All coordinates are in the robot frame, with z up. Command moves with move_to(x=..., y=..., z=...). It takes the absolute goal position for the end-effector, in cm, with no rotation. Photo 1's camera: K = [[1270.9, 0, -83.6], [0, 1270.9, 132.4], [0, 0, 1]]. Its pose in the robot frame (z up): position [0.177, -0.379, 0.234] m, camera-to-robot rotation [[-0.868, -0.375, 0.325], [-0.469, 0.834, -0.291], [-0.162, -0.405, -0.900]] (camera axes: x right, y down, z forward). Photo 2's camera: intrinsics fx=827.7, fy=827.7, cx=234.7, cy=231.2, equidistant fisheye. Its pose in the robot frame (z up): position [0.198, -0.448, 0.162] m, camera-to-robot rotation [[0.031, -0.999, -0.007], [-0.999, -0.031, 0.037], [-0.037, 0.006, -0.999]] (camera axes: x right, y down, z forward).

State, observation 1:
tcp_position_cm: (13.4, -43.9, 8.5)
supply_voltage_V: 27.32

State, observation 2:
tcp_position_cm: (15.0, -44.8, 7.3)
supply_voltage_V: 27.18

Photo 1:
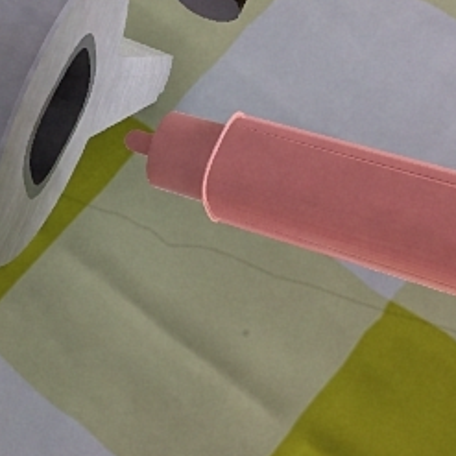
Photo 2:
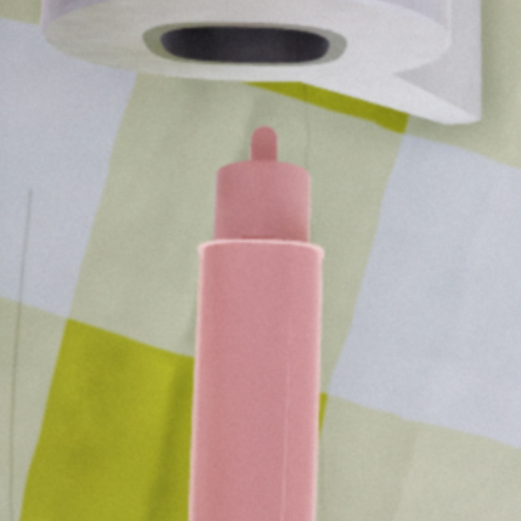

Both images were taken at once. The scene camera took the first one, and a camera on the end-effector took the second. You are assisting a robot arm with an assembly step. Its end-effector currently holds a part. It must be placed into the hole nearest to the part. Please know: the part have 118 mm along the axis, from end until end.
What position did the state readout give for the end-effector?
(15.0, -44.8, 7.3)
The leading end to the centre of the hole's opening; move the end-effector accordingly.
move_to(x=15.9, y=-44.5, z=7.7)
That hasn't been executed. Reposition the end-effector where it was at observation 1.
move_to(x=13.4, y=-43.9, z=8.5)
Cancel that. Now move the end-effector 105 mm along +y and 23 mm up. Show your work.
Now at (15.0, -44.8, 7.3)
Move by (0.0, 10.5, 2.3)
x: 15.0 + 0.0 = 15.0
y: -44.8 + 10.5 = -34.3
z: 7.3 + 2.3 = 9.6
=> move_to(x=15.0, y=-34.3, z=9.6)
